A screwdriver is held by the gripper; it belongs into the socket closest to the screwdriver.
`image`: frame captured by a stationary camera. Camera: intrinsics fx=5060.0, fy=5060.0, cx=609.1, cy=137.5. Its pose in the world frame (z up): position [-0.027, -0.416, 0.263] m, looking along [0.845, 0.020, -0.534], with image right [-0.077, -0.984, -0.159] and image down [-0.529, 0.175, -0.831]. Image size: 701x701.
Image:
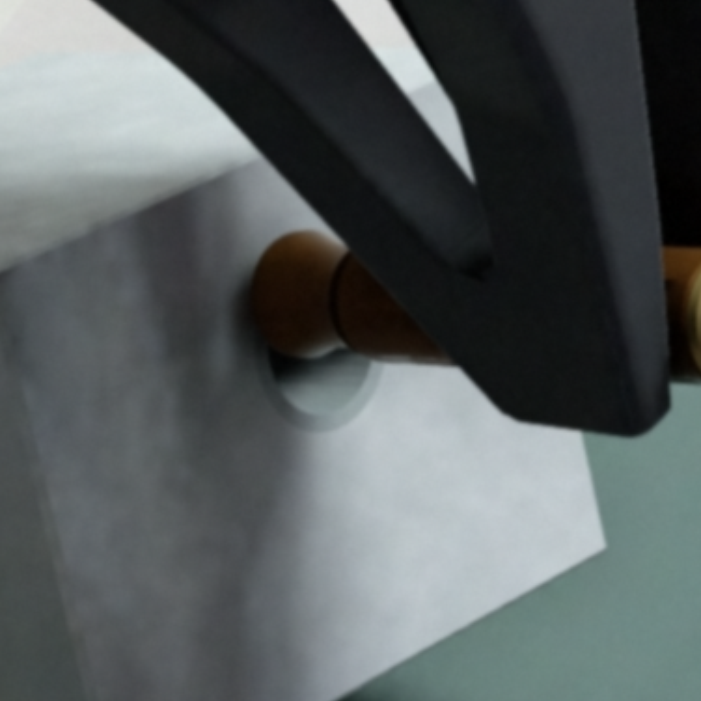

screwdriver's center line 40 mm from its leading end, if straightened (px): (696, 306)

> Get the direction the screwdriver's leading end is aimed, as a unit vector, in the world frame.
[0.68, 0.68, -0.27]
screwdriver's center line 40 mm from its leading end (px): (663, 314)

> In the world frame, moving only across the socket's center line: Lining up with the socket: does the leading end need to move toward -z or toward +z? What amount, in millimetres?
-z, 5.1 mm
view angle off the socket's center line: 44°
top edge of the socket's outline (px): (324, 266)
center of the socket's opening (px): (321, 340)

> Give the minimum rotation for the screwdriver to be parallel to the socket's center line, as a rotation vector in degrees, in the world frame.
[2, 0, 4]
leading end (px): (295, 293)
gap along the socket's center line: 1.4 mm

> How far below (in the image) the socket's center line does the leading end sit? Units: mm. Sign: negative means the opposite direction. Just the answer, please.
-3.5

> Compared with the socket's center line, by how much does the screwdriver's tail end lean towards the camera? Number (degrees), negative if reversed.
5

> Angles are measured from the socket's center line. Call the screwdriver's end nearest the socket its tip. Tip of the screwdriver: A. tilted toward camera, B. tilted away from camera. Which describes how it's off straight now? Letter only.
B

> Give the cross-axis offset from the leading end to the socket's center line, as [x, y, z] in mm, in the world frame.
[0.4, -2.0, -5.1]

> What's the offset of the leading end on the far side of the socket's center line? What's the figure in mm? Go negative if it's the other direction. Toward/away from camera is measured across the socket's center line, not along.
-4.2

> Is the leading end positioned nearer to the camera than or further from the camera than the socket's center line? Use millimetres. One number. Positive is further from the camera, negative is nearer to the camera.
-4.2
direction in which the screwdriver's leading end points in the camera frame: [-0.68, -0.01, 0.73]

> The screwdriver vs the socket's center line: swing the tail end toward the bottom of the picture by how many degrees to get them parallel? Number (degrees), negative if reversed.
-1

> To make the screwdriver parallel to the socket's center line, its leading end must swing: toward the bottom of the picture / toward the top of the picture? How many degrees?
down, 1°
